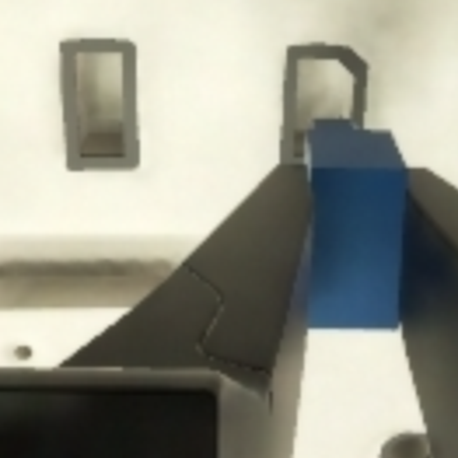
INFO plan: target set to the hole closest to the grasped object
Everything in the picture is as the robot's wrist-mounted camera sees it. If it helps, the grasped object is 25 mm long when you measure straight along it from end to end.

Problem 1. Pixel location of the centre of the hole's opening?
[324, 108]
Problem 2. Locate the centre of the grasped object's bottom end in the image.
[339, 174]
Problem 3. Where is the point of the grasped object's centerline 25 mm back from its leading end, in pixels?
[355, 249]
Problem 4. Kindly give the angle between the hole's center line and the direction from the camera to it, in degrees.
29°
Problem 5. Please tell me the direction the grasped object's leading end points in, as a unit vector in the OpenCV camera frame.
[-0.02, -0.21, 0.98]
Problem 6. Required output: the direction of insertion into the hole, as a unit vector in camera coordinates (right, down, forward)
[-0.09, -0.39, 0.92]
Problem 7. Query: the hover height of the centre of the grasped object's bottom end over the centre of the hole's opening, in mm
16.7 mm
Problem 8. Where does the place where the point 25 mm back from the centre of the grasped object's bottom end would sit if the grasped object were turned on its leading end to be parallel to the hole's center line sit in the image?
[367, 283]
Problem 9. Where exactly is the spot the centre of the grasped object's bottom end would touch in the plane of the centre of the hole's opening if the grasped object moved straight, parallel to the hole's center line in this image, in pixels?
[326, 121]
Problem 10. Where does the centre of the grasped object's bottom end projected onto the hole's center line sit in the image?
[337, 160]
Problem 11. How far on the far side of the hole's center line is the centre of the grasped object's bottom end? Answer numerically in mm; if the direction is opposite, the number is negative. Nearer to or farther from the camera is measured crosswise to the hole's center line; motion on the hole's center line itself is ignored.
2.4
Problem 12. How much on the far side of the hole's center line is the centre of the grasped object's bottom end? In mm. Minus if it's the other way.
2.4
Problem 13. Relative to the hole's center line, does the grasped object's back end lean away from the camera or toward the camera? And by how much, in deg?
Toward, 12°
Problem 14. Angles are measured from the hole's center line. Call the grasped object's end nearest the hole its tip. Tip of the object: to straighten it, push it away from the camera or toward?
Toward
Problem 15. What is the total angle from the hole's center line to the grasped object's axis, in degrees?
12°
